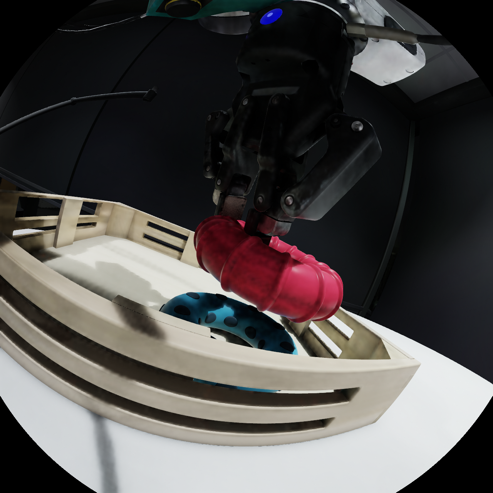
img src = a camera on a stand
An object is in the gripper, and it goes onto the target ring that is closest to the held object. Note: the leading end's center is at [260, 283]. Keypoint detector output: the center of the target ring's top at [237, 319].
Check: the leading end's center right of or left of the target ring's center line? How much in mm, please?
right, 3.8 mm

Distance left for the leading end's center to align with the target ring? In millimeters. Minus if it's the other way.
3.8

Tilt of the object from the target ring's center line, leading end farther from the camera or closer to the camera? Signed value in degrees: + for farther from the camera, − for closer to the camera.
5

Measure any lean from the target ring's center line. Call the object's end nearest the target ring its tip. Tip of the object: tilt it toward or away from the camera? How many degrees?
Toward, 5°

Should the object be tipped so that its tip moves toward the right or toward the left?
Its tip should move toward the right.

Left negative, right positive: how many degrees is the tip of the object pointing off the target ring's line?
-4°

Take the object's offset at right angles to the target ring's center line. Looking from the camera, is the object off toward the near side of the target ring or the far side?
Far side

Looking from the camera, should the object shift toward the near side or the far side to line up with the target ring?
Near side

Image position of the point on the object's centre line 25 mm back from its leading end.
[278, 248]

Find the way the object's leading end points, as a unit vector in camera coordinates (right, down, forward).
[-0.43, 0.89, 0.17]

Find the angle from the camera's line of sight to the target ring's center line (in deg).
66°

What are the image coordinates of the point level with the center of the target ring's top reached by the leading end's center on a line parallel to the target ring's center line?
[243, 319]
